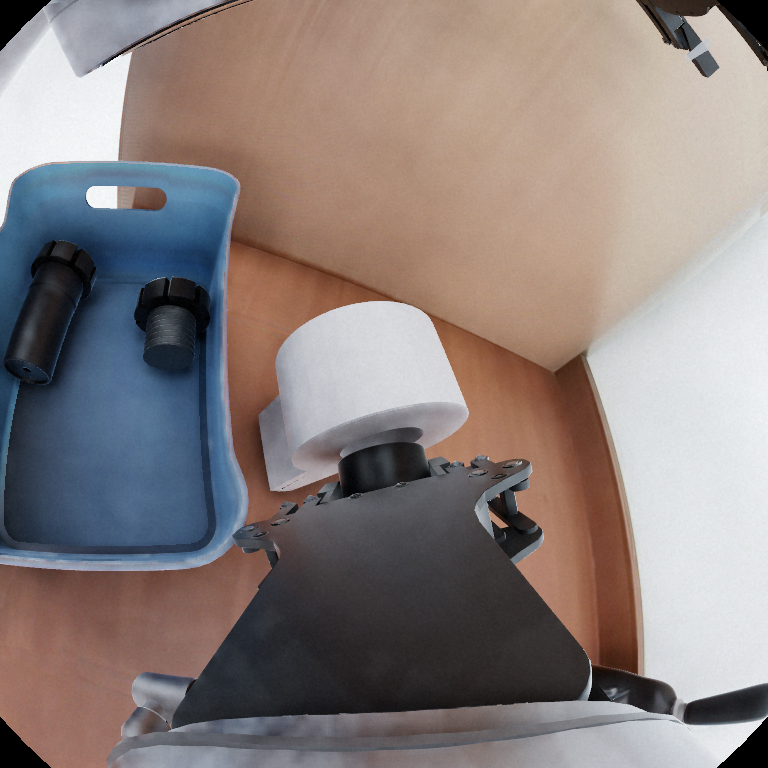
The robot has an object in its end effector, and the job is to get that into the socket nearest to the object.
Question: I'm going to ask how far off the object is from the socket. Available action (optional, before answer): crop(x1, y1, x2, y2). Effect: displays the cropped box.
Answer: crop(300, 350, 460, 510)
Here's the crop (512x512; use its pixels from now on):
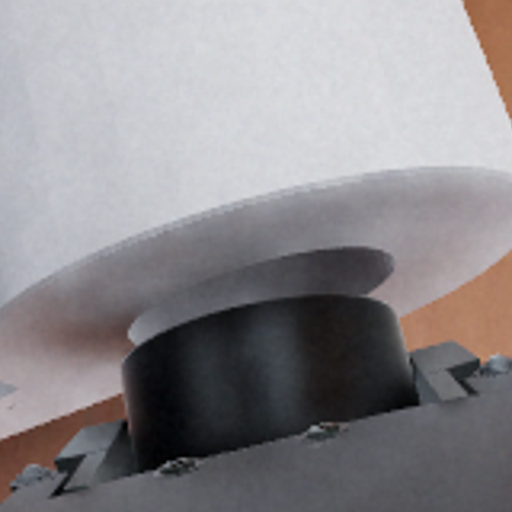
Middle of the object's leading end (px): [259, 346]
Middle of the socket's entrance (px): [263, 303]
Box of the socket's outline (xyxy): [128, 247, 395, 350]
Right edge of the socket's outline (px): [395, 264]
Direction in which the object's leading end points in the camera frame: [-0.20, -0.85, 0.48]
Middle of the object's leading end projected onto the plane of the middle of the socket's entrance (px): [245, 299]
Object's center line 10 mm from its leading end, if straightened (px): [276, 408]
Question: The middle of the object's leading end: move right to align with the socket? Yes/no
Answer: Yes
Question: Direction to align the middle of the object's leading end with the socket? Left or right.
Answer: Right
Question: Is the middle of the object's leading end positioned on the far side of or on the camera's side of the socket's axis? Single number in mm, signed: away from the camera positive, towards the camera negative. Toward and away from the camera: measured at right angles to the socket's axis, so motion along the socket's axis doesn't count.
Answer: -5.1
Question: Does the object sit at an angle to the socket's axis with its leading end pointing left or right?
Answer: Right
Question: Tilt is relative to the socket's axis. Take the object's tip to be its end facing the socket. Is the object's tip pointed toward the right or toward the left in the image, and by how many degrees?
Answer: Toward the right, 4°
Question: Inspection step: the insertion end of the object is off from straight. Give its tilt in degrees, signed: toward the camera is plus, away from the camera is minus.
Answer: -4°
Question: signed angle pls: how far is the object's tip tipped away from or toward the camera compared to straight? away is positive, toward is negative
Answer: +4°
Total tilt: 5°
